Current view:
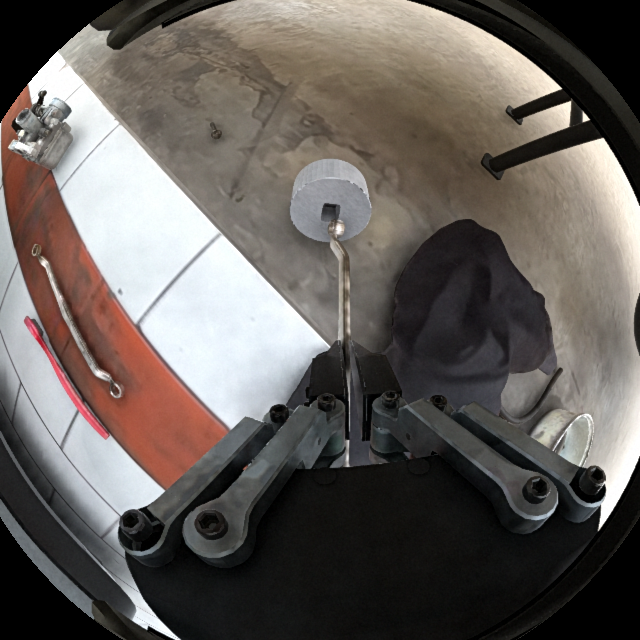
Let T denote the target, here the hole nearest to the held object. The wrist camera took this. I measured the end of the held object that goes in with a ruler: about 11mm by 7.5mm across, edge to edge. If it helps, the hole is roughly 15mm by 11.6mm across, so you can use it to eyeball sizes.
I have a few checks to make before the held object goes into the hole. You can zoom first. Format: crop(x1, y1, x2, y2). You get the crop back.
crop(270, 190, 370, 290)
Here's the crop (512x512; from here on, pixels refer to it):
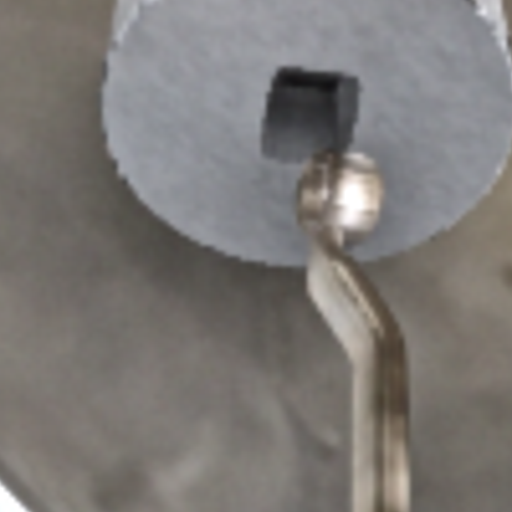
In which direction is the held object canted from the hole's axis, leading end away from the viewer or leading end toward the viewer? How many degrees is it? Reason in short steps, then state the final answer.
If it were straight, the held object would be seen about 38° from end-on
It's seen about 54° from end-on
Its back end leans 54 - 38 = 16° away from the viewer, so its leading end points toward the viewer
=> 16 degrees toward
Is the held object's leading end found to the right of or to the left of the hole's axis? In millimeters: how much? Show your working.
Leading end at [334, 158], hole at [309, 118]
Gap along the axis ≈ 8.7 mm
Pushed straight in, it lands at [333, 116]
Its miss has a component of 23.3 px to the right
Scale that way ≈ 7.98 px/mm
Offset = 23.3 / 7.98 = 2.9 mm
=> 2.9 mm right
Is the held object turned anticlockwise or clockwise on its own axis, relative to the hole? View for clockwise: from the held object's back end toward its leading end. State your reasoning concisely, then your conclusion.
Across its leading end, its midline runs from [309, 151] to [359, 165]
Matched to the hole, that would run from [306, 155] to [362, 160]
So it's rolled about 16° clockwise
=> clockwise
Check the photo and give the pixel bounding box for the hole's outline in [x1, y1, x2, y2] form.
[256, 65, 365, 169]
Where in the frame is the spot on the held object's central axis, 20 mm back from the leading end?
[338, 298]
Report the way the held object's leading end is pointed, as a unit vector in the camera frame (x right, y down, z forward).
[0.01, -0.97, 0.25]
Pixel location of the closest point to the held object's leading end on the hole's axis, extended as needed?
[310, 160]
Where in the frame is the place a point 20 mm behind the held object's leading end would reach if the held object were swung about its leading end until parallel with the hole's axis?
[338, 267]
